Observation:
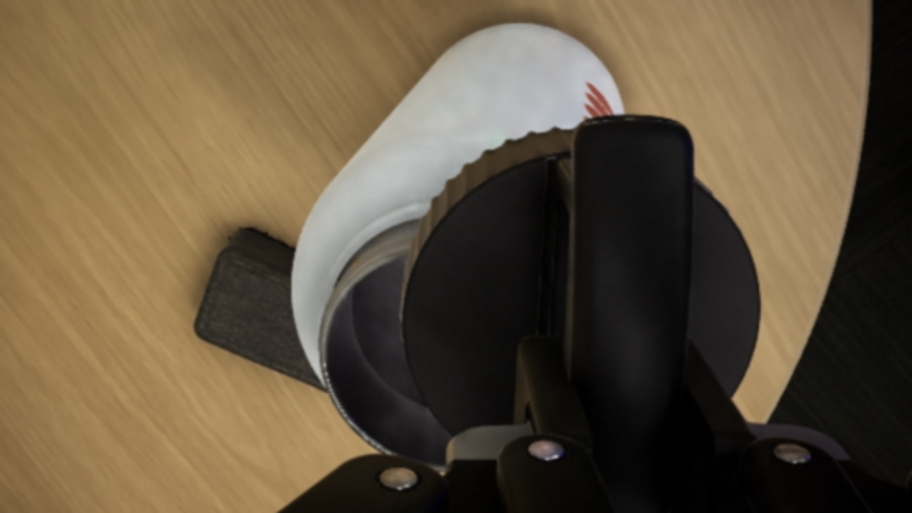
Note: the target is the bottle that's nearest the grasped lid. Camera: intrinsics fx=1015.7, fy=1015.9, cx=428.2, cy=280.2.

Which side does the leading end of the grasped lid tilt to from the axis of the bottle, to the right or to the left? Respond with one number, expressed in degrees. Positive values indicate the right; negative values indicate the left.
-9
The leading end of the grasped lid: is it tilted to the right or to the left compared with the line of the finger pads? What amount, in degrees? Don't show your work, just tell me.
0 degrees
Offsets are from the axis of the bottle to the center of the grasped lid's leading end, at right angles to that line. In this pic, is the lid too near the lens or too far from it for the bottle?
Too near
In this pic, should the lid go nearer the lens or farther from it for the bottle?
Farther
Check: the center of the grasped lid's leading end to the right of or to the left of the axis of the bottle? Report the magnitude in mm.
22.8 mm right
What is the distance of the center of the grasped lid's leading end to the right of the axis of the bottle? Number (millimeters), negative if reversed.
22.8
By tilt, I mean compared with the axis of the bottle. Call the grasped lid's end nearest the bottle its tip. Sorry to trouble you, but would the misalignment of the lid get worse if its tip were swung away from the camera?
Yes
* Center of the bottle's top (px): [441, 365]
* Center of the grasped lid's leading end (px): [566, 286]
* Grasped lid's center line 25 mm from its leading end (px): [584, 335]
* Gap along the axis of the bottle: 5.5 mm
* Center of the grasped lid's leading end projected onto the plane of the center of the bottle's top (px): [567, 277]
